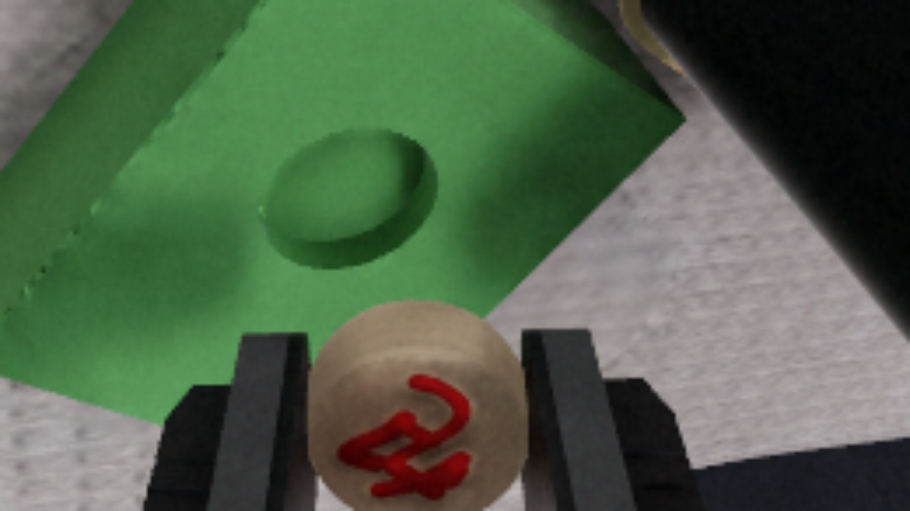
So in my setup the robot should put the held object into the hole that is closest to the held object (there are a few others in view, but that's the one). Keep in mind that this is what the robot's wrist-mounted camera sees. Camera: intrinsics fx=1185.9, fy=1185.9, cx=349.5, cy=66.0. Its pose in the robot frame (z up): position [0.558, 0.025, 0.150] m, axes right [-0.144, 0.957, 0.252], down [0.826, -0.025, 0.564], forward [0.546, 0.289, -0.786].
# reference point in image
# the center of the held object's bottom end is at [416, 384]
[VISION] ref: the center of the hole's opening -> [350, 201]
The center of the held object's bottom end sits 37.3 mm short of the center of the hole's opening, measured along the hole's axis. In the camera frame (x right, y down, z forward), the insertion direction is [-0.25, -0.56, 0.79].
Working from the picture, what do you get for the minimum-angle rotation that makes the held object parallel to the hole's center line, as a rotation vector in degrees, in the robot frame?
[-18, 11, 0]
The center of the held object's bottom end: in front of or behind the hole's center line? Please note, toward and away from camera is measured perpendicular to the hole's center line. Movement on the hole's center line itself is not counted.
in front
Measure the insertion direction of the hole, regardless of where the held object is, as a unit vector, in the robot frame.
[0.00, 0.00, -1.00]
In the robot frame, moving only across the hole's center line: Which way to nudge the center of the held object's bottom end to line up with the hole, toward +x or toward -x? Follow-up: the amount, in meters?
+x, 0.0055 m
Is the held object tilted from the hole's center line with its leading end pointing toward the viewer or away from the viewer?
away
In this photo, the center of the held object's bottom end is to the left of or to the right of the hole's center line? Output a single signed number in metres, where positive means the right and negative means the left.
-0.0005
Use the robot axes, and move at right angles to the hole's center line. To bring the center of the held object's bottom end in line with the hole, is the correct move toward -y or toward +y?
+y
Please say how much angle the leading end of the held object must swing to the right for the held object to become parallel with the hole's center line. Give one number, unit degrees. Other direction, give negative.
-12
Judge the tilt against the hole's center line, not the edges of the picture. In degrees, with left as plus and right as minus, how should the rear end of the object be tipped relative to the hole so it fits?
-12°
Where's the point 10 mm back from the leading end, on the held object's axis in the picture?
[417, 444]
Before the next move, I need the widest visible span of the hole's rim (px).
184 px
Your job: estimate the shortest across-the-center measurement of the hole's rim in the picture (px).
132 px
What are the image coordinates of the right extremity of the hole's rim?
[436, 168]
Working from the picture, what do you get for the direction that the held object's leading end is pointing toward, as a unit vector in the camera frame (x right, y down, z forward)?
[0.04, -0.38, 0.93]
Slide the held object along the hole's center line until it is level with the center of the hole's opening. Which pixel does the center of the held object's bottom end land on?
[334, 172]
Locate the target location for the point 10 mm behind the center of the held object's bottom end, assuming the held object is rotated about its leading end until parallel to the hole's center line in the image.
[444, 458]
